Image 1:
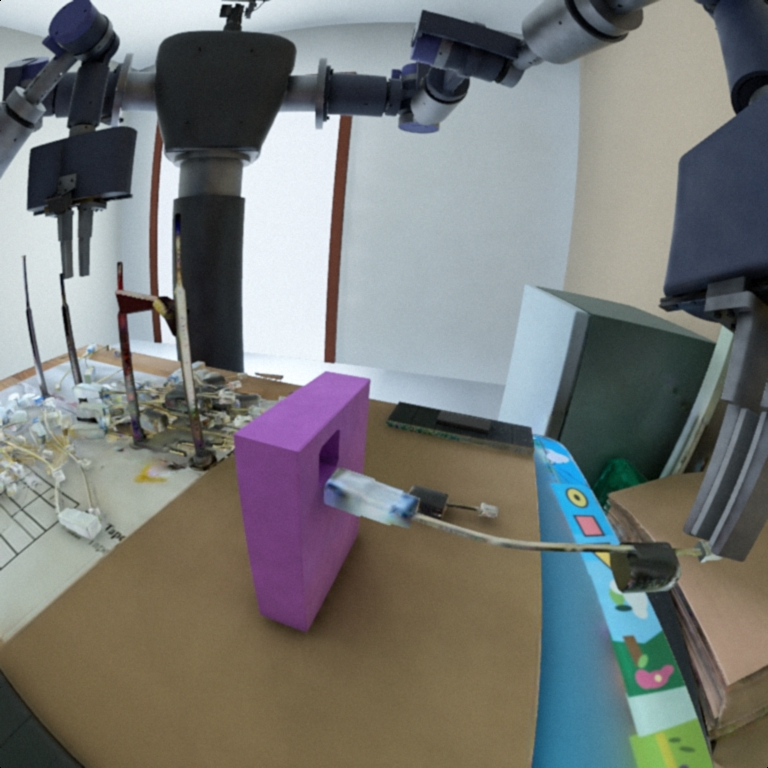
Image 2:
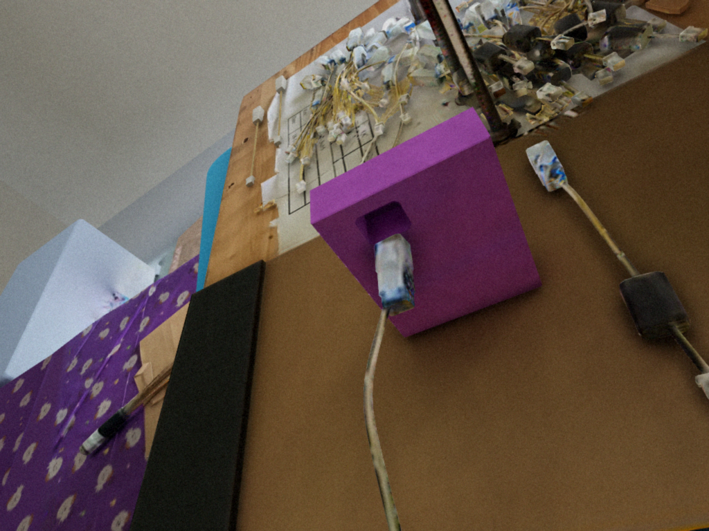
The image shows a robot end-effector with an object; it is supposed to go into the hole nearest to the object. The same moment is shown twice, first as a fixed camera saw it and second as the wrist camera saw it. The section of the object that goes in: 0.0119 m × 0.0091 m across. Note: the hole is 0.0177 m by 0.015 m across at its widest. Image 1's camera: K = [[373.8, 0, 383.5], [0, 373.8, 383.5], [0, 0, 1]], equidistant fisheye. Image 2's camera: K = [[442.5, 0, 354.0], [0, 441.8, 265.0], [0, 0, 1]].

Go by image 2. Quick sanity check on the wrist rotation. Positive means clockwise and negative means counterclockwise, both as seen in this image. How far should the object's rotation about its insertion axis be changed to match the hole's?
8°
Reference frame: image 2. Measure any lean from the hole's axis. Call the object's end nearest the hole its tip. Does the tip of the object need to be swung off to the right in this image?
No.
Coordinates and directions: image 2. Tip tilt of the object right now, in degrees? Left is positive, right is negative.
-3°
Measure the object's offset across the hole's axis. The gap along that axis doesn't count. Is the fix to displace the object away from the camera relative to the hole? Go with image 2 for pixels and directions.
No
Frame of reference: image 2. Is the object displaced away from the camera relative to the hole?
Yes
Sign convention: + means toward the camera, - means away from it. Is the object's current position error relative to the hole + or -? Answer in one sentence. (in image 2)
The error is -.
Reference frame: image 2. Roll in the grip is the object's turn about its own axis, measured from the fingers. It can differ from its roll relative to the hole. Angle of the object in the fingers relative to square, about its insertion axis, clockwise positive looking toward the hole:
-22°
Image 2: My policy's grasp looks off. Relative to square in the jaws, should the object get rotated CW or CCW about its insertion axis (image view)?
CW
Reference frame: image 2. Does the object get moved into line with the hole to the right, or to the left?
left
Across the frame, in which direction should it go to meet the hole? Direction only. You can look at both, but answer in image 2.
left
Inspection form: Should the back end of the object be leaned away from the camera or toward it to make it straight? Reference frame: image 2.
The back end should be leaned 3° toward the camera.
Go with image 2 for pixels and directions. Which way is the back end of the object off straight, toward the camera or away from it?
Away from the camera, by 3°.
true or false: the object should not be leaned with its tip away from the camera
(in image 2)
false
